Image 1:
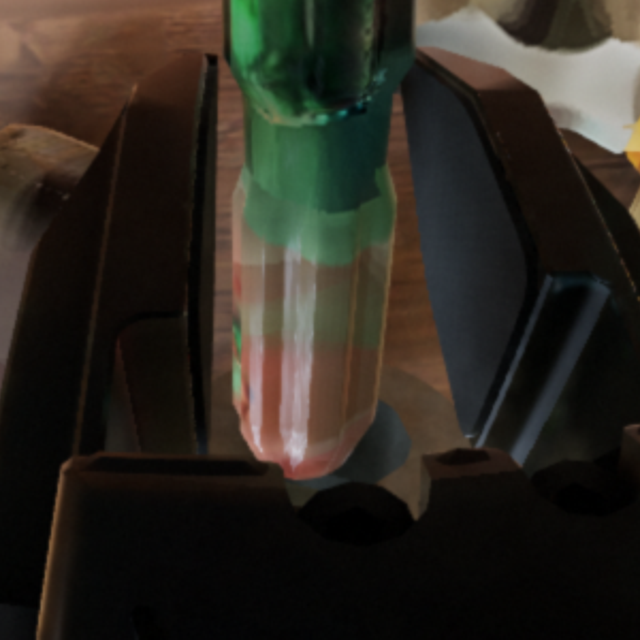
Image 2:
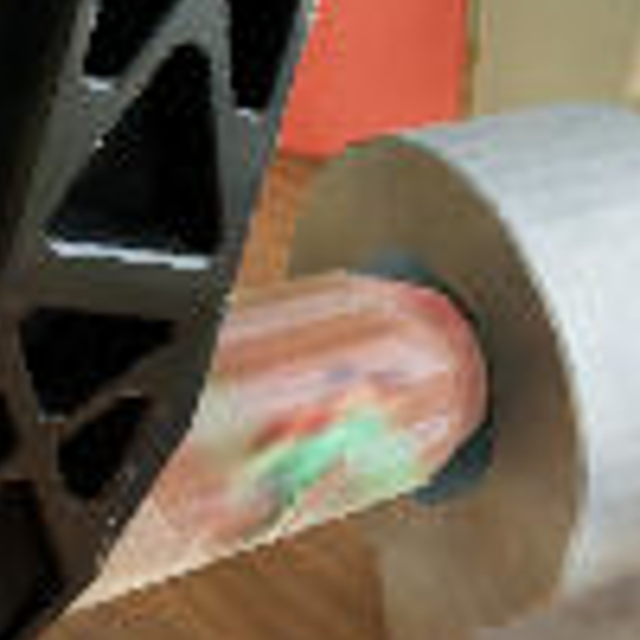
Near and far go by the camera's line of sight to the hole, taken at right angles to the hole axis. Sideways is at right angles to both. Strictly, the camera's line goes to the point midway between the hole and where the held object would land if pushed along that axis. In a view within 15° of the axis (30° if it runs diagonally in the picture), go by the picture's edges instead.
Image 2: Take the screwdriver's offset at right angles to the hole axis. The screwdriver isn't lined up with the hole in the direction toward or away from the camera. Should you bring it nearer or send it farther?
Farther
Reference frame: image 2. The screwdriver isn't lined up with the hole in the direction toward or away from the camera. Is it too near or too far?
Too near
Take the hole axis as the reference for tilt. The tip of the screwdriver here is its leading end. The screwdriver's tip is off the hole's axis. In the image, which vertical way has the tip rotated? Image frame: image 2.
Up
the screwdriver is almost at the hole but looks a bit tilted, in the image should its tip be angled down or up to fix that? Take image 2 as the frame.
its tip should be angled down.
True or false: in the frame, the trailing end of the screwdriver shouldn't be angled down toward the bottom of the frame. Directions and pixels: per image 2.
True
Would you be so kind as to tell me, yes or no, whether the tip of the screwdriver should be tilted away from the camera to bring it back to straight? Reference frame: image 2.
No
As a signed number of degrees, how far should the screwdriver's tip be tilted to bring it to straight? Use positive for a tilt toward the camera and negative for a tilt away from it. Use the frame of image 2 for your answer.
+3°
